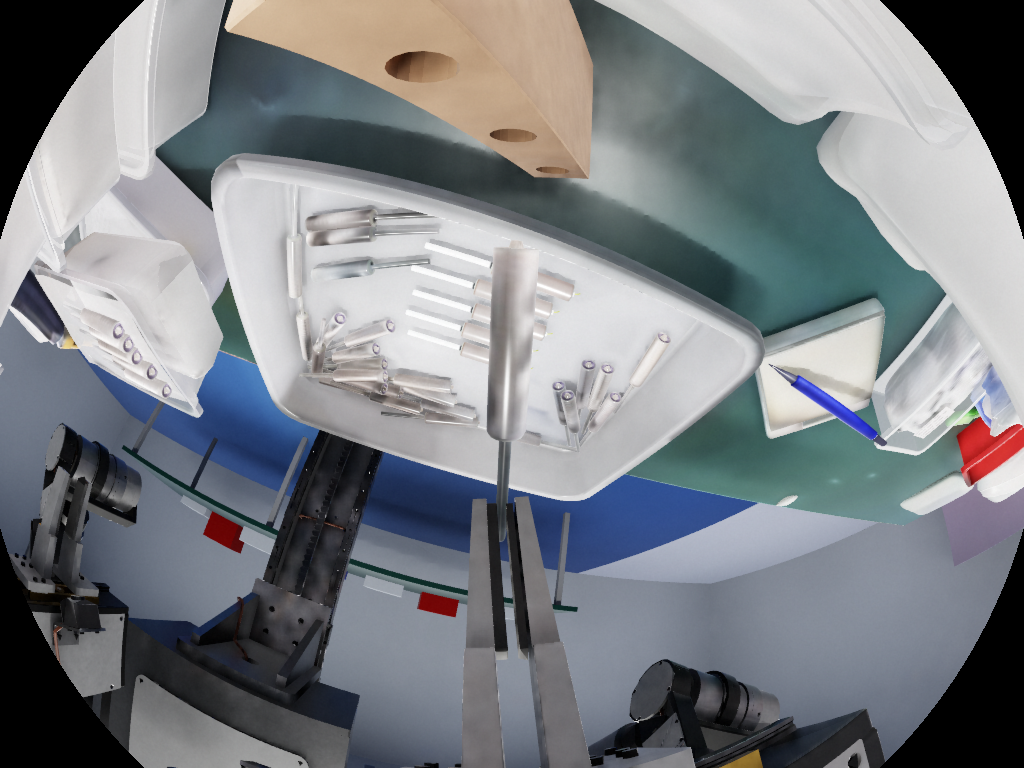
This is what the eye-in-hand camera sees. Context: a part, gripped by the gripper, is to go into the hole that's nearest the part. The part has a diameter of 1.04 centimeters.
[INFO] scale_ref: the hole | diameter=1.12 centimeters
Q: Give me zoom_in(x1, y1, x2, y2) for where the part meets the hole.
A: zoom_in(350, 40, 720, 410)
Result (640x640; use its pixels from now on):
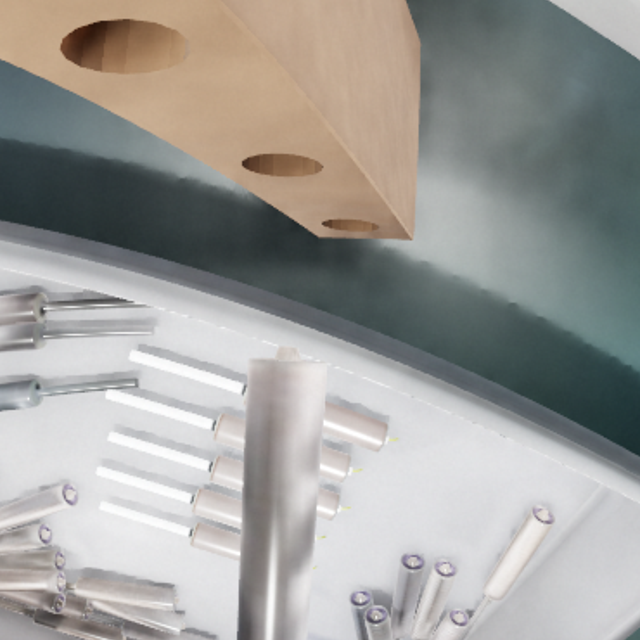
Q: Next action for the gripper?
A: Shift the part 2 mm to the left and 4 mm away from the viewer. Then guide it straight in.
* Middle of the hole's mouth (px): [282, 165]
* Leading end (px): [288, 345]
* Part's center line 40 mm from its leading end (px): [272, 623]
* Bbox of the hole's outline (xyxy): [241, 153, 322, 176]
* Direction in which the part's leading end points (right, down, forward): [0.06, -0.93, -0.37]
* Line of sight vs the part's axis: 89°
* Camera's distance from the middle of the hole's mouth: 9.4 cm
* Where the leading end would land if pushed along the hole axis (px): [299, 157]
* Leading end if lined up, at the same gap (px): [272, 345]
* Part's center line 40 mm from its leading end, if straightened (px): [273, 625]
